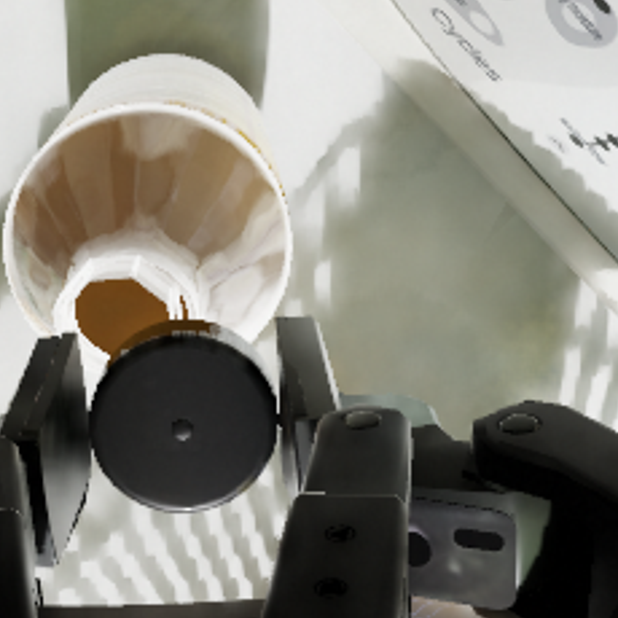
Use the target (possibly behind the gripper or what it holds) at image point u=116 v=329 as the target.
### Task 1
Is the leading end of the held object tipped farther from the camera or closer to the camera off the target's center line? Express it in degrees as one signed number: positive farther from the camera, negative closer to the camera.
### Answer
9
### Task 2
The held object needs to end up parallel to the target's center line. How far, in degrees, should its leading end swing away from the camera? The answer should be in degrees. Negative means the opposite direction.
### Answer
-9
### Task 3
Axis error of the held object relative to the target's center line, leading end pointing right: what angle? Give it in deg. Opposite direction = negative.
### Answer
3
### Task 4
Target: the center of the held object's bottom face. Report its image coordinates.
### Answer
(185, 406)
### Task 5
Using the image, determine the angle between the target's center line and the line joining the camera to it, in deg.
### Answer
22°
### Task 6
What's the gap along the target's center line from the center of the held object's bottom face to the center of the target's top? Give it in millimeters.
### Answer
27 mm
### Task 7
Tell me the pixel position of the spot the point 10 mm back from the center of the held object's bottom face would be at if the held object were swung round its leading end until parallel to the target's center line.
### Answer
(183, 433)
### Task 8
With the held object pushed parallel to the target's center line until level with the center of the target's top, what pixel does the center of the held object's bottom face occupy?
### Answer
(190, 345)
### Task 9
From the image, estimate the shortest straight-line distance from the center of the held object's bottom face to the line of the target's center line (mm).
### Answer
14 mm
